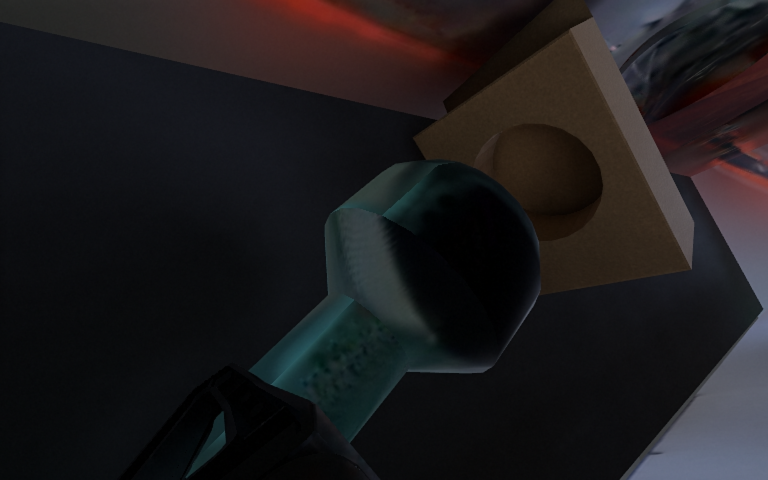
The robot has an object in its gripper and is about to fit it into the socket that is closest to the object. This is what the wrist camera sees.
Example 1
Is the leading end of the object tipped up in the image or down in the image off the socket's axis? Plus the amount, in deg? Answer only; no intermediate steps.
Up, 12°
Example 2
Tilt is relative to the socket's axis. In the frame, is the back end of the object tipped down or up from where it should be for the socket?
down
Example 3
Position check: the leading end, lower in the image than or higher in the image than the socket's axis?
Higher
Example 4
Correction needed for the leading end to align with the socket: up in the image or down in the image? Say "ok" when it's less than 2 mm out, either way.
Down
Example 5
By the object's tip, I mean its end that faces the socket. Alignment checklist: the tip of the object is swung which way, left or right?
right
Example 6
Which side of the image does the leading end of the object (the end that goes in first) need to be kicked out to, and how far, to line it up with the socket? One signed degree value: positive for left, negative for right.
6°
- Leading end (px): [462, 229]
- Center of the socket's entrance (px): [530, 186]
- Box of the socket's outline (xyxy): [471, 123, 603, 241]
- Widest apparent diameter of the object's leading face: 166 px
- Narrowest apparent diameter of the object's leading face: 103 px
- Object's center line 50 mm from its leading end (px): [382, 315]
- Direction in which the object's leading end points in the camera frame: [0.64, -0.61, 0.47]
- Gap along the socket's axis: 108.0 mm
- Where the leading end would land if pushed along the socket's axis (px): [541, 142]
